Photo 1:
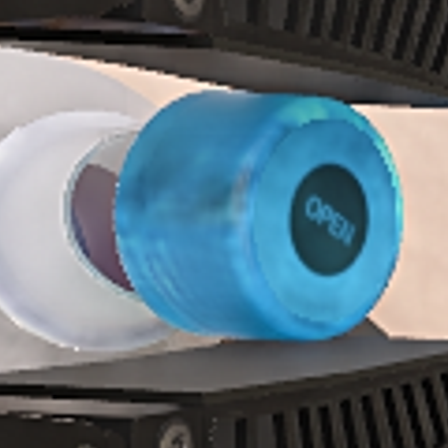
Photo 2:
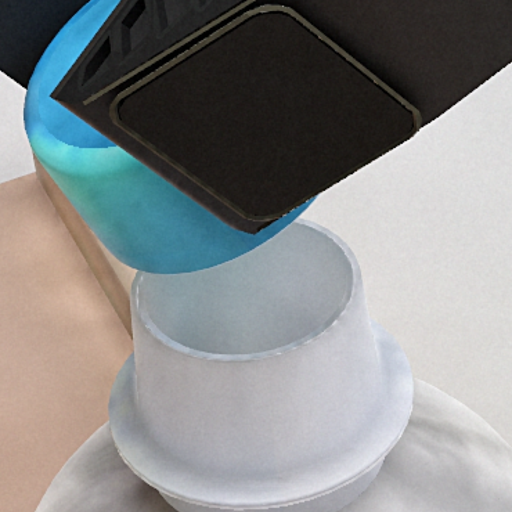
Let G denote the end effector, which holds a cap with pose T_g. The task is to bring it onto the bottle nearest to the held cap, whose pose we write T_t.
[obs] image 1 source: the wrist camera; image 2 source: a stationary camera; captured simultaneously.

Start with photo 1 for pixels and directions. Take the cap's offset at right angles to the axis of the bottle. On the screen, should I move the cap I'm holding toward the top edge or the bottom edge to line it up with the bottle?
top

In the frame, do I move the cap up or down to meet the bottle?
up

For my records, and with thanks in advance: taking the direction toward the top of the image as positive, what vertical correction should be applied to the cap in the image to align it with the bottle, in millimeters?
+1.4 mm

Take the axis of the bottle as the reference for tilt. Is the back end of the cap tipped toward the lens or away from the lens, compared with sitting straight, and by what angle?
Away from the lens, 18°

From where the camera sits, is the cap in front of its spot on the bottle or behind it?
in front

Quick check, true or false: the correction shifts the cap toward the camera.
False

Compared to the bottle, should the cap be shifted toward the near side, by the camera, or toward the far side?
Toward the far side, 1.3 mm.

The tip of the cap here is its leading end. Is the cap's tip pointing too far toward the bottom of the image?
No

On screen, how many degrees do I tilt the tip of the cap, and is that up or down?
15°, down

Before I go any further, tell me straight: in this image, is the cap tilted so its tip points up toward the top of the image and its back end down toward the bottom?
Yes
